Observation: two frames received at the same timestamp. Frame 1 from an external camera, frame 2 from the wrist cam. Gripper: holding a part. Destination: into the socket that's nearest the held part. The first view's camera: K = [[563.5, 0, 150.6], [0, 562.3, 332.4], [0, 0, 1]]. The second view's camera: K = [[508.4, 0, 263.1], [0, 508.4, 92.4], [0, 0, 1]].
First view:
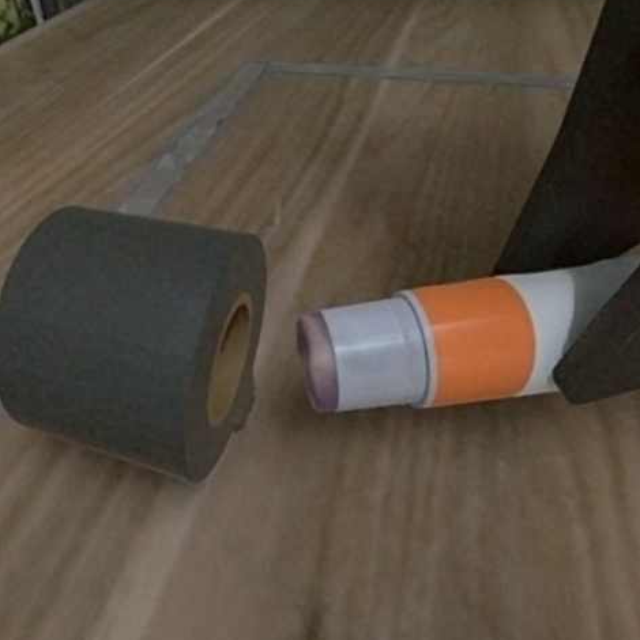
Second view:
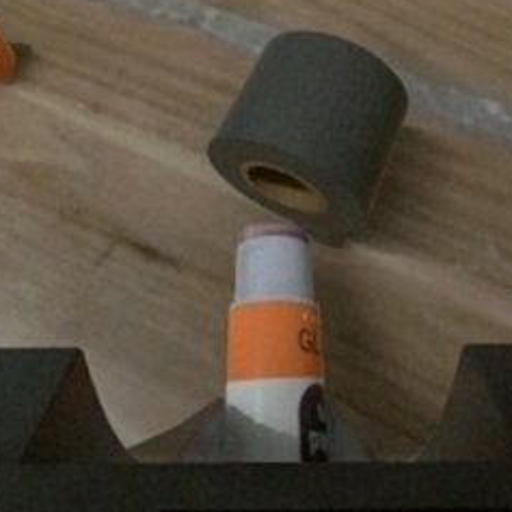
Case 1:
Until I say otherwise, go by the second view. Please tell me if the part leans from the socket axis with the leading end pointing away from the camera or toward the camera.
Away
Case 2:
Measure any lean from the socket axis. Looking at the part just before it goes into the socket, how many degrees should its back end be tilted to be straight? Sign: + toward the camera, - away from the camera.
-10°
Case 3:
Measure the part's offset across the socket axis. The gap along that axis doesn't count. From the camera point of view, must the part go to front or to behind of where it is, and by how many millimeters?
To behind, 1.2 mm
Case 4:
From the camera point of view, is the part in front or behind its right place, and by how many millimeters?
In front, 1.2 mm
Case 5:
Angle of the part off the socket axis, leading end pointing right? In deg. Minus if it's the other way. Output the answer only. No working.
-24
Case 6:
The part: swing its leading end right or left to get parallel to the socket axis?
Right
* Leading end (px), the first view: (301, 364)
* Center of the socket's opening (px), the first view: (231, 360)
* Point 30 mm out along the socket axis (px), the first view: (358, 391)
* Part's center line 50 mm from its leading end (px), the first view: (524, 333)
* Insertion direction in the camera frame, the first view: [-0.91, -0.22, 0.36]
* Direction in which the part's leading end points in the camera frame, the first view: [-0.98, 0.15, 0.12]
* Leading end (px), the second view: (272, 232)
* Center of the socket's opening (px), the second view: (282, 188)
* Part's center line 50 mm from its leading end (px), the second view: (275, 406)
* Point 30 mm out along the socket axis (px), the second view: (245, 267)
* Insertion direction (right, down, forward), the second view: [0.42, -0.77, 0.48]
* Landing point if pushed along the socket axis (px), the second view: (292, 191)
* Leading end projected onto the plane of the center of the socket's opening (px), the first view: (236, 348)
